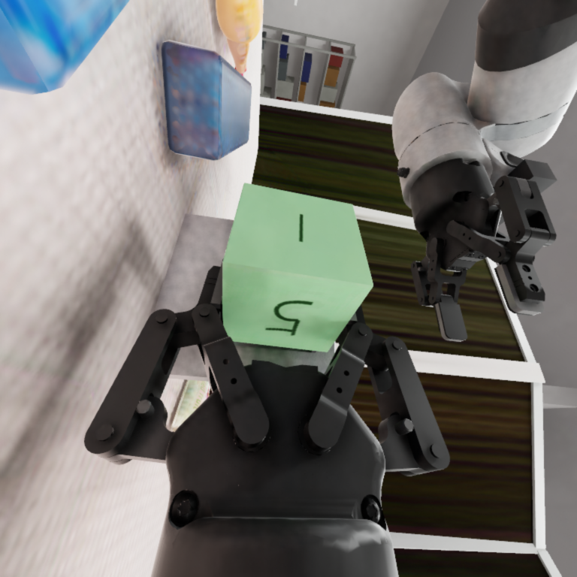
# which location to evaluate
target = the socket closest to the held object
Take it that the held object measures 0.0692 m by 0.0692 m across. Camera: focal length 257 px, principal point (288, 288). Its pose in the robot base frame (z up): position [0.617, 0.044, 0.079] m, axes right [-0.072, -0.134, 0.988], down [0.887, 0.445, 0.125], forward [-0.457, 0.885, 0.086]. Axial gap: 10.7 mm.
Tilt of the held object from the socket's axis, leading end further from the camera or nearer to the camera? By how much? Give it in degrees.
nearer, 14 degrees

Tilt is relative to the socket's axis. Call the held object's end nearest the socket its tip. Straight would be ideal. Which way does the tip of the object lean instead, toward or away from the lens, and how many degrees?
Toward the lens, 14°

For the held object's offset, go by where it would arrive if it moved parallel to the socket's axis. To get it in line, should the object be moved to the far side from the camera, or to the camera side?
To the far side from the camera, 4.0 mm.

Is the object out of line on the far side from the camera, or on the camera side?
On the camera side, 4.0 mm.

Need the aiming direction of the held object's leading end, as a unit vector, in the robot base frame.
[0.23, 0.97, -0.05]

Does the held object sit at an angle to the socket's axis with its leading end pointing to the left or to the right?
left

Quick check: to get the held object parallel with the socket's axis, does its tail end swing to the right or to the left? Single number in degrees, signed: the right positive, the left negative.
-2

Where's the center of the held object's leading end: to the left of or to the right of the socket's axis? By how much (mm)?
right, 4.9 mm

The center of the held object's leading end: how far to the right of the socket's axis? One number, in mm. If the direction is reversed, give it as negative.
+4.9

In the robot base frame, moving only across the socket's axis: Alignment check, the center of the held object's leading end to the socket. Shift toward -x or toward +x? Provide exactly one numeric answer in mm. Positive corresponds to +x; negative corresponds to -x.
-4.5

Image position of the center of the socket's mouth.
(272, 303)

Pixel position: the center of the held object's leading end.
(278, 303)

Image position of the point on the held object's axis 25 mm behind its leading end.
(285, 281)

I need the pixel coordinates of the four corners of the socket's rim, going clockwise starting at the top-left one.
(233, 259), (316, 269), (316, 352), (217, 343)

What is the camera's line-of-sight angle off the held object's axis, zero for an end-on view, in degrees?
38 degrees

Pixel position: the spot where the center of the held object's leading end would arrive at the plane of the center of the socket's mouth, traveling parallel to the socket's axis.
(277, 309)

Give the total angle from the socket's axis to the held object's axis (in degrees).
14 degrees
